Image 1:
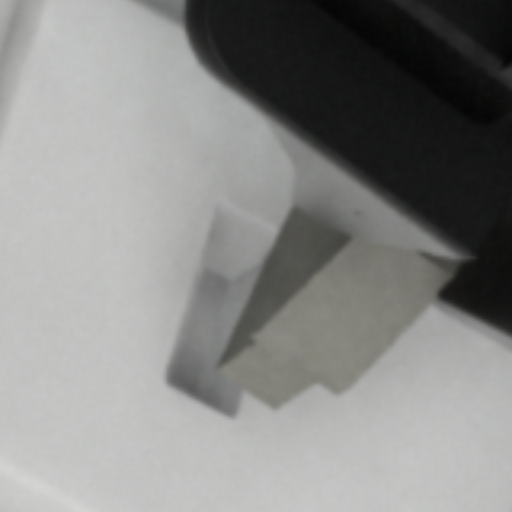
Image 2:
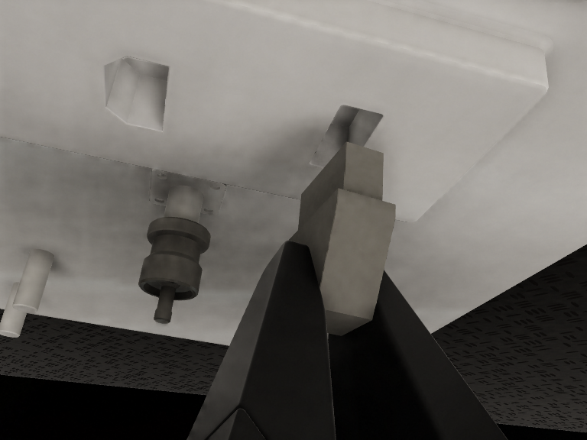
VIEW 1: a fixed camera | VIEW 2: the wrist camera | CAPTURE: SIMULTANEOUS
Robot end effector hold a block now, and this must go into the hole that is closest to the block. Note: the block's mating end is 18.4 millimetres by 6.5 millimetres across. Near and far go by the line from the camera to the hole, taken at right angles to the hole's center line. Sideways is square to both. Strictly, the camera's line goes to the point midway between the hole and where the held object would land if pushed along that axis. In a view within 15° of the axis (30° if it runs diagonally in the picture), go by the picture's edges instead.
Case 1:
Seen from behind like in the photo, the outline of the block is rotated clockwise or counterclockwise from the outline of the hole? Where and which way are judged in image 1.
clockwise
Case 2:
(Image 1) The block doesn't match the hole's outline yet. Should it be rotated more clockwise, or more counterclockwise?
It should be rotated more counterclockwise.
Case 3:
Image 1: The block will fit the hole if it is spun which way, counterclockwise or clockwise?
counterclockwise
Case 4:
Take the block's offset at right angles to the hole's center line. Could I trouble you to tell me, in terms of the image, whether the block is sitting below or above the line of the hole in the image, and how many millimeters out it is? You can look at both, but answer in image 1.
Below, 2.8 mm
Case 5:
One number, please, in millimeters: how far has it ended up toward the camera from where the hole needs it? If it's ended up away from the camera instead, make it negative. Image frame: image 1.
+2.1 mm
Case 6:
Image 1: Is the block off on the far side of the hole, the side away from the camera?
No
